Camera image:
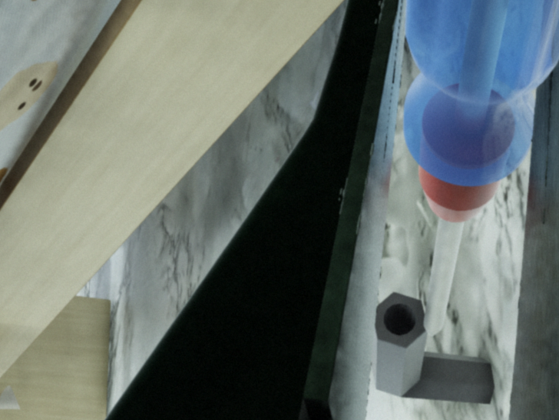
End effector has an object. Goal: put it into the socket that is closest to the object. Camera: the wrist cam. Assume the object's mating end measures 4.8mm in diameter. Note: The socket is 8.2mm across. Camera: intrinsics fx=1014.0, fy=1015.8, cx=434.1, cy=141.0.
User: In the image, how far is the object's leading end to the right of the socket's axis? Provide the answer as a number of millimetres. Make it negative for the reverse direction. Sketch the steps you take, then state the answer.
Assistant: Leading end at [431, 333], socket at [399, 319]
Gap along the axis ≈ 2.2 mm
Pushed straight in, it lands at [431, 336]
Its miss has a component of 33.4 px to the right
Scale that way ≈ 3.98 px/mm
Offset = 33.4 / 3.98 = 8.4 mm
=> 8.4
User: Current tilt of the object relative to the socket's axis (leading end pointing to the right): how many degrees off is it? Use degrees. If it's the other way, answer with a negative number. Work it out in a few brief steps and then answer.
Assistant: Leading end at [431, 333]
50 mm back along its center line: [444, 261]
If it were straight, that would be at [444, 261]
The difference has a component of 0.5 px to the left
At about 4.89 px/mm, that's 0.5 / 4.89 = 0.1 mm
Its rear end leans asin(0.1 / 50) = 0° that way
=> 0
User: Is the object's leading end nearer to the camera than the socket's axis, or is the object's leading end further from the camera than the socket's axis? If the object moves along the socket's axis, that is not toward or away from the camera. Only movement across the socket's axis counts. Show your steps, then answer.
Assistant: Leading end at [431, 333], socket at [399, 319]
Gap along the axis ≈ 2.2 mm
Pushed straight in, it lands at [431, 336]
Its miss has a component of 12.7 px nearer to the camera
Scale that way ≈ 3.87 px/mm
Offset = 12.7 / 3.87 = 3.3 mm
=> Nearer
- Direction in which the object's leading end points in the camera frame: [-0.05, 0.46, 0.89]
